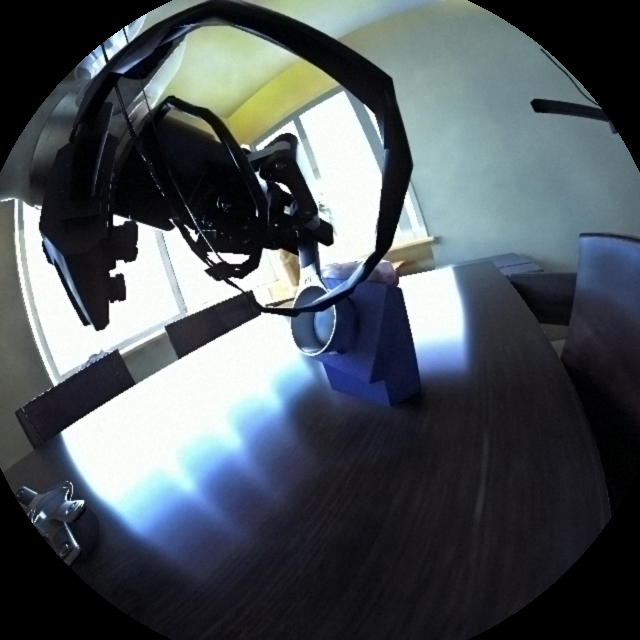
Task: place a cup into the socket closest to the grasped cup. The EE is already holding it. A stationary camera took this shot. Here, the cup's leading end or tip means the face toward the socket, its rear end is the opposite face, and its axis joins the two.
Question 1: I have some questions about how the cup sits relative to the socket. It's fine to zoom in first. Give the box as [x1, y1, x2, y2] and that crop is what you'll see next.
[270, 270, 410, 410]
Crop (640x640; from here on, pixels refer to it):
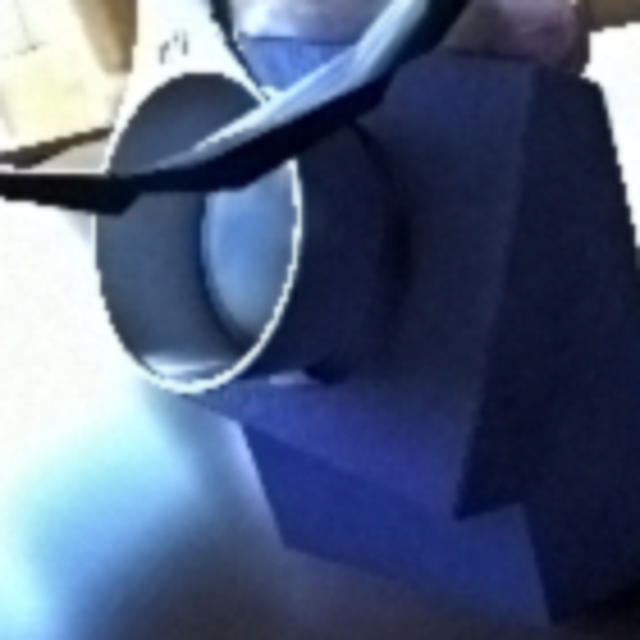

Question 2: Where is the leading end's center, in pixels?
x=283, y=235

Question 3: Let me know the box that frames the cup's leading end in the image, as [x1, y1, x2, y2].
[197, 100, 386, 371]

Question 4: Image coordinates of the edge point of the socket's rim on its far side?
x=204, y=244

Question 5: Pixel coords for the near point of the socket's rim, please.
x=411, y=250

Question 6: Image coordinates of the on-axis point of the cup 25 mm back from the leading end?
x=182, y=227

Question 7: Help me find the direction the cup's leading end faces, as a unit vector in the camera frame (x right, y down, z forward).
[0.75, 0.06, 0.66]

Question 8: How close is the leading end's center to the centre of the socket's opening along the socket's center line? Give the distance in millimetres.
2.2 mm

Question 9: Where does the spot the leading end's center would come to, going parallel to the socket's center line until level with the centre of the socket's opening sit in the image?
x=291, y=235

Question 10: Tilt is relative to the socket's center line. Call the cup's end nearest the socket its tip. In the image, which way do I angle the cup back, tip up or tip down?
Tip up

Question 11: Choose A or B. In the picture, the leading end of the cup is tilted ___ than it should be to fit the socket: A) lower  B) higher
A

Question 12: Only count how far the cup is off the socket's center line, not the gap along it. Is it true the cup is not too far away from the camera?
No

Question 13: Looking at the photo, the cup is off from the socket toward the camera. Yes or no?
No

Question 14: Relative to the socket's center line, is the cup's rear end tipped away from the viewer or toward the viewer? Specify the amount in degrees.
Away, 1°

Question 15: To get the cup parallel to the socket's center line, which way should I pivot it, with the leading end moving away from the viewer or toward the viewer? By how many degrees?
Away, 1°

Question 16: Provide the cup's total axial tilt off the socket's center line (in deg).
2°
